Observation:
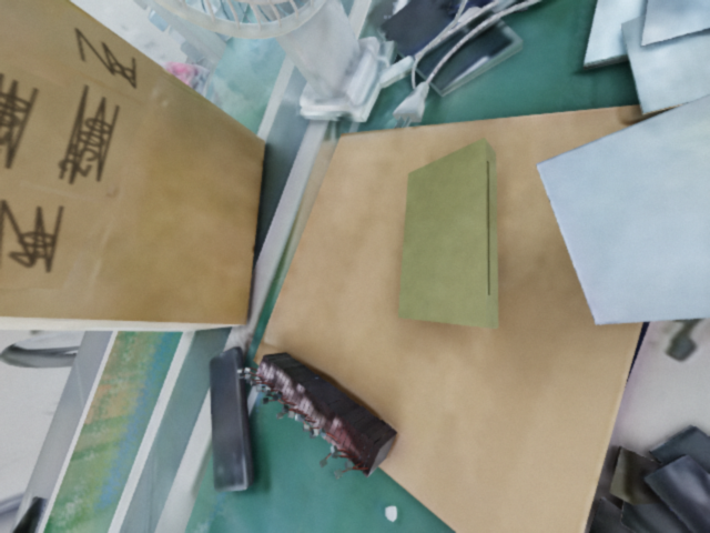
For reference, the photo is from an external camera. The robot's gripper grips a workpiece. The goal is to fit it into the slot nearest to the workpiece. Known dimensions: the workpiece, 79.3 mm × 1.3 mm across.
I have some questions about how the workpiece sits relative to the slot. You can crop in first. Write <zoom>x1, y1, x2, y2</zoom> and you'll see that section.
<zoom>360, 110, 710, 460</zoom>
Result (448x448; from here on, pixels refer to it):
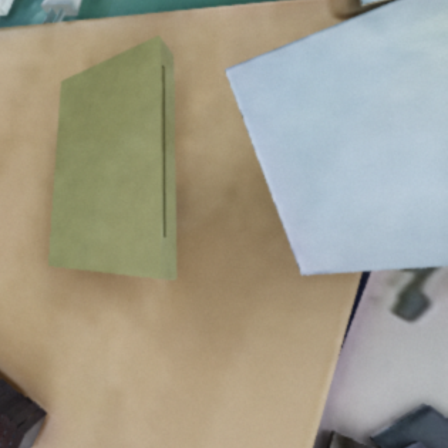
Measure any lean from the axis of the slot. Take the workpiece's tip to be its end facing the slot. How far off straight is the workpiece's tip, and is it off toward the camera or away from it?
13.6°, toward the camera
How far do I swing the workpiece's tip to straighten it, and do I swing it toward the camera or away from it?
13.6°, away from the camera
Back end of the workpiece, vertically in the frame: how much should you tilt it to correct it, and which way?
7.3°, down
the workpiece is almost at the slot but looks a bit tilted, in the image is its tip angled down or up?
its tip is angled down.
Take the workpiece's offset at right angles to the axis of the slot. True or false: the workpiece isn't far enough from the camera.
True
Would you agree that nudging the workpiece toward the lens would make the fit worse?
Yes
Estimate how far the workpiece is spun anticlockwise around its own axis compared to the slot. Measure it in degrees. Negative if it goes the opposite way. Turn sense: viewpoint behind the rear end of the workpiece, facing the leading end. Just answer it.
1.1
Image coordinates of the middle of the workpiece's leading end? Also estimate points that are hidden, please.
[258, 160]
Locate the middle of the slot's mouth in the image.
[164, 146]
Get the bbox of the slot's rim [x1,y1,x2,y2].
[162, 64, 165, 237]
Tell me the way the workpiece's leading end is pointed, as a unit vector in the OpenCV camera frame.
[-0.78, 0.24, 0.58]
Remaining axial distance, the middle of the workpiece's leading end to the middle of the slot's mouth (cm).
3.08 cm
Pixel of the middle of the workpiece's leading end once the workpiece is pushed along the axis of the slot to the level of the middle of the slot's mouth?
[163, 173]
